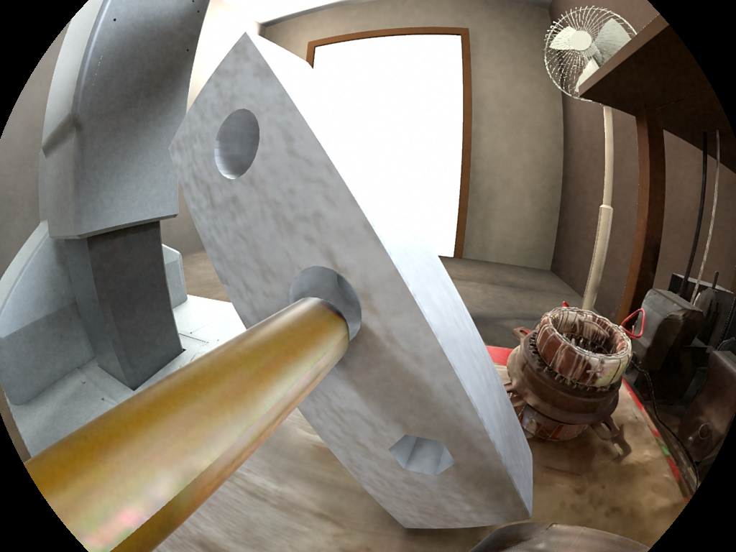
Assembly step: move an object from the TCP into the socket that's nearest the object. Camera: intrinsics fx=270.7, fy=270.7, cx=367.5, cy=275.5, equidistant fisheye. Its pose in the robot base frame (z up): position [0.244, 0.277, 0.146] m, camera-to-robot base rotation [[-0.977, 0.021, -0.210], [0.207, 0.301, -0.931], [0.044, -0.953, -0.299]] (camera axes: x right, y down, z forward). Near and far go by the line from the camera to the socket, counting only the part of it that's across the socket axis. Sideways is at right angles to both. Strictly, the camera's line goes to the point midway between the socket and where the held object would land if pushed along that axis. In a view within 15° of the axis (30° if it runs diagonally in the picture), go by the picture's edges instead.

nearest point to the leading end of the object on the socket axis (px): [318, 310]
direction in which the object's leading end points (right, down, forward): [0.40, -0.27, 0.88]
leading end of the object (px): [323, 326]
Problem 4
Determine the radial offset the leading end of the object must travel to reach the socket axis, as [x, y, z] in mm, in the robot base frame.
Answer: [1.4, -1.0, 4.9]
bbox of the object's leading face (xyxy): [298, 296, 351, 353]
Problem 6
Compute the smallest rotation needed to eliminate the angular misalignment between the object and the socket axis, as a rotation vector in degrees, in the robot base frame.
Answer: [0, 0, 0]
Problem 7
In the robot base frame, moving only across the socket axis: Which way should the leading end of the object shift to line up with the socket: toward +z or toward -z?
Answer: +z
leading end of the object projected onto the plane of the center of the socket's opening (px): [327, 323]
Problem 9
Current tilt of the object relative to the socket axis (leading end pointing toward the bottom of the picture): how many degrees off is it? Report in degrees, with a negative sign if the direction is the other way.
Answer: 0
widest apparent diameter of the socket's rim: 85 px
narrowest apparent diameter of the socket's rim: 65 px
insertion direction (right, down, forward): [0.40, -0.26, 0.88]
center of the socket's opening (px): [322, 307]
